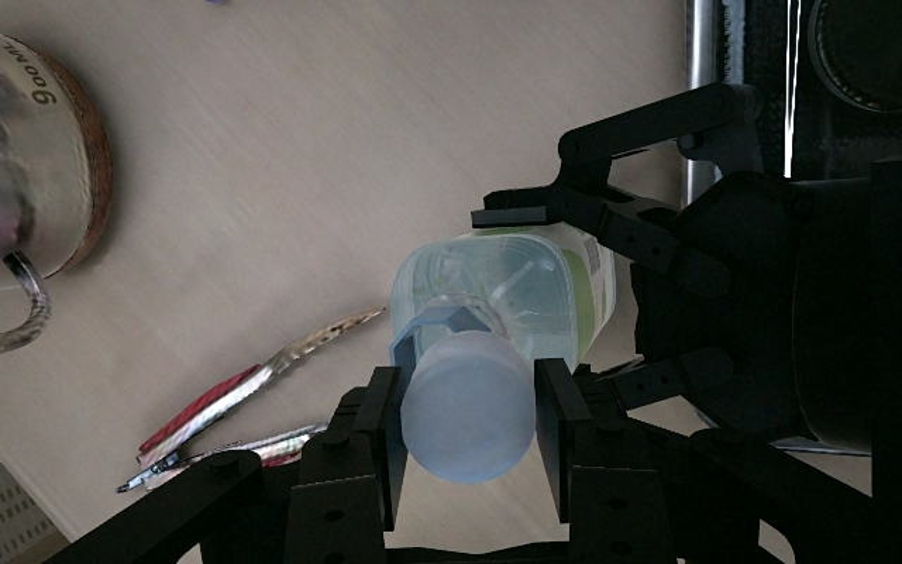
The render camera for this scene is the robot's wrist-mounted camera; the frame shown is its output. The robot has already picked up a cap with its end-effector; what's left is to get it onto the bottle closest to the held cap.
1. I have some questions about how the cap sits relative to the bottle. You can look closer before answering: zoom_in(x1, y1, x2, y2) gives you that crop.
zoom_in(320, 240, 600, 520)
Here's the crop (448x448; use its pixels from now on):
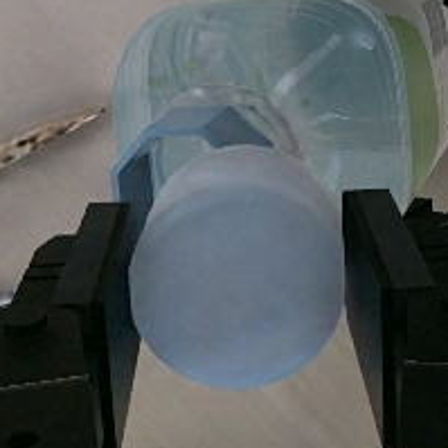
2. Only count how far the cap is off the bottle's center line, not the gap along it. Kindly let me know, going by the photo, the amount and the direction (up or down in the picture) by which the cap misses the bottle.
Down, 3 mm
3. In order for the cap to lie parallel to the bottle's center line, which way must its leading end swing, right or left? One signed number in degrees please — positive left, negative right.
-16.5
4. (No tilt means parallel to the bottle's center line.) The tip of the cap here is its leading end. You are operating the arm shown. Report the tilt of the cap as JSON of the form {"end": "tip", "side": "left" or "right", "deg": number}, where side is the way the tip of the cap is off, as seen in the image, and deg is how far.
{"end": "tip", "side": "left", "deg": 16.5}
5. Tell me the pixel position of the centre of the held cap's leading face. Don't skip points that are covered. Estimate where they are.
(244, 239)
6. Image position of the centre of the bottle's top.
(181, 199)
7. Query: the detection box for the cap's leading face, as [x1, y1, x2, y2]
[145, 144, 343, 330]
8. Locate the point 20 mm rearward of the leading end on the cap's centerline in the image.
(247, 291)
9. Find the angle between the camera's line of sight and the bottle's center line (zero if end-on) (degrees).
26.4°
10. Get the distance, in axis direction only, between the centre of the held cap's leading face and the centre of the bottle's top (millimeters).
9 mm
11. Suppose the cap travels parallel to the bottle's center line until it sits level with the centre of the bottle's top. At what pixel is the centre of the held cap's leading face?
(257, 221)
